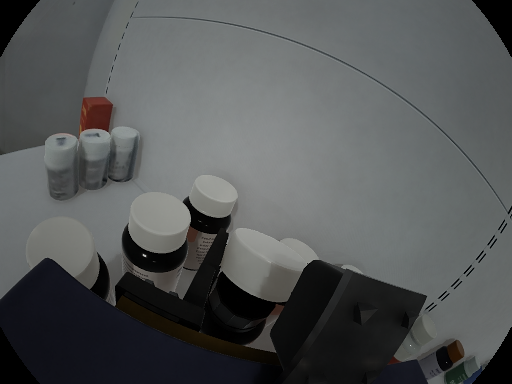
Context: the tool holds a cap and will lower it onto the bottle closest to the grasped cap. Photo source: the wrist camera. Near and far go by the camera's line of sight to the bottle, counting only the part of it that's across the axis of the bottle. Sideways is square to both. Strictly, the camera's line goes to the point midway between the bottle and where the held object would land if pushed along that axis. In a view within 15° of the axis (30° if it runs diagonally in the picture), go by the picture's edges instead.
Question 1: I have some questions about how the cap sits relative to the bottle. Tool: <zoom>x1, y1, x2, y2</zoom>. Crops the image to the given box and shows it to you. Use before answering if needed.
<zoom>180, 200, 340, 360</zoom>
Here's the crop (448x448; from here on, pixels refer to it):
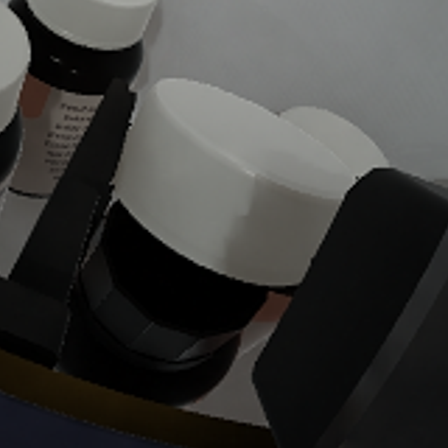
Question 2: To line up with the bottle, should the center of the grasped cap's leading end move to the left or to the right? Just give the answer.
right
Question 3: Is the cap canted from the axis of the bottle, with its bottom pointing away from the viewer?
no
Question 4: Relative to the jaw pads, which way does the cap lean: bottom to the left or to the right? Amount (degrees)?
1 degree left
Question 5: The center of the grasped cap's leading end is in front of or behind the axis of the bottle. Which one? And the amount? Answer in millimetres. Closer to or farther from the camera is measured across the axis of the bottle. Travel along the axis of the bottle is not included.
0.0 mm
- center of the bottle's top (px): [189, 255]
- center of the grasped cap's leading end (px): [216, 210]
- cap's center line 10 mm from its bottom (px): [238, 171]
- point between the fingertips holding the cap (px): [229, 162]
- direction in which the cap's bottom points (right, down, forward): [-0.45, 0.89, 0.04]
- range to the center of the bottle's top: 13.1 cm
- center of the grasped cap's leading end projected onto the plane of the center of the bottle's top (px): [183, 249]
